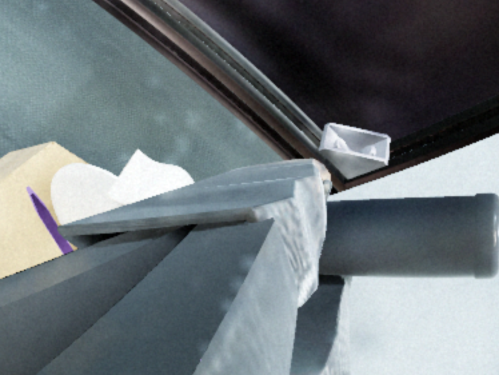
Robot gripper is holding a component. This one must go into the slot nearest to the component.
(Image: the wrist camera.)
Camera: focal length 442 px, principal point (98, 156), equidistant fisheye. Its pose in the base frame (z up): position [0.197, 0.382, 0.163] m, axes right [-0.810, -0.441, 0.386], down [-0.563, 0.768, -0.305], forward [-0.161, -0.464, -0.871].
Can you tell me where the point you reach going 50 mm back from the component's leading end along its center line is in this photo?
(204, 241)
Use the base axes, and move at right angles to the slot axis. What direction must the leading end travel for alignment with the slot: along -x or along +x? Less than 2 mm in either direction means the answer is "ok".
-x
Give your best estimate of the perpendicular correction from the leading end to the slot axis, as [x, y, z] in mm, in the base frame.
[-3.2, 3.1, -1.1]
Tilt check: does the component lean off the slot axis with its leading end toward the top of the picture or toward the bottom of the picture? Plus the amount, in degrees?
Up, 1°
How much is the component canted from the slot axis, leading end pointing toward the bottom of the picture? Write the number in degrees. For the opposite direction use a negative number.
-1
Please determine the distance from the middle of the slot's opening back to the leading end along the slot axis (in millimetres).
2.4 mm
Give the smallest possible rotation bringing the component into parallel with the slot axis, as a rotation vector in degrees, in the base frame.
[2, 0, 1]
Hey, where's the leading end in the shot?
(65, 230)
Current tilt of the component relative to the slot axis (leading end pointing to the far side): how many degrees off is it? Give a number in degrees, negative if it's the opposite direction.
1
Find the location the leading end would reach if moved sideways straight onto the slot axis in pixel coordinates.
(68, 245)
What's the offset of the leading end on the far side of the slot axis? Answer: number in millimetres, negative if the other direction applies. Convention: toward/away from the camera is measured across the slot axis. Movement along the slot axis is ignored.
-1.4
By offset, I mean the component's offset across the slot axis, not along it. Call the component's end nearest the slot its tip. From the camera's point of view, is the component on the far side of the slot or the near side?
The near side
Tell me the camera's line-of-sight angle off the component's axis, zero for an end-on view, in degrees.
34°
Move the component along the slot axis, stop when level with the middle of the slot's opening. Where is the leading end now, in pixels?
(61, 230)
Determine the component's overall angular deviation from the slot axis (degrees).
2°
